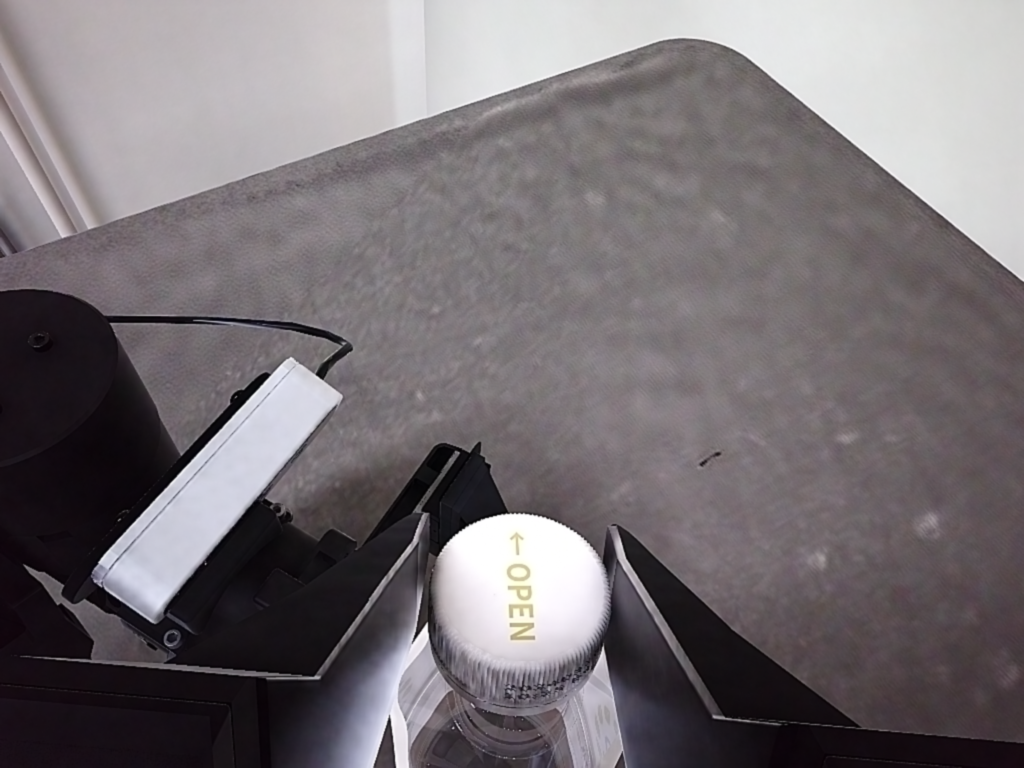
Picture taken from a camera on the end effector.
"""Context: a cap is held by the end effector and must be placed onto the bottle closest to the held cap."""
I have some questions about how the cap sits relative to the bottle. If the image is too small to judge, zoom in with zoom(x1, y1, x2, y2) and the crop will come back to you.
zoom(340, 468, 640, 768)
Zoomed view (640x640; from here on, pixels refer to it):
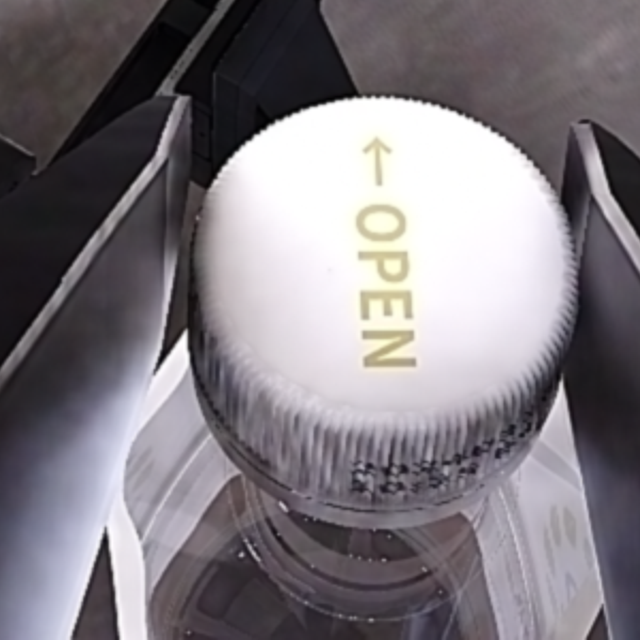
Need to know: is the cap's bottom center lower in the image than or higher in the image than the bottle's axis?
lower
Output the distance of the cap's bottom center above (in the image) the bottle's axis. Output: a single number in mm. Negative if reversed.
-1.5
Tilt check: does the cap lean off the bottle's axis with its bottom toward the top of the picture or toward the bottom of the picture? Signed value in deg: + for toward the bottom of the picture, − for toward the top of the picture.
14
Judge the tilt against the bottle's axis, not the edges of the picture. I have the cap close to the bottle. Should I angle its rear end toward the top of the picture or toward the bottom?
Bottom
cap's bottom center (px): (373, 349)
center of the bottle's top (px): (380, 427)
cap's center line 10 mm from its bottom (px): (382, 283)
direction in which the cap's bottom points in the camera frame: [-0.07, 0.74, 0.67]
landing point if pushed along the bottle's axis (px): (355, 442)
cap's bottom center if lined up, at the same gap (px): (403, 331)
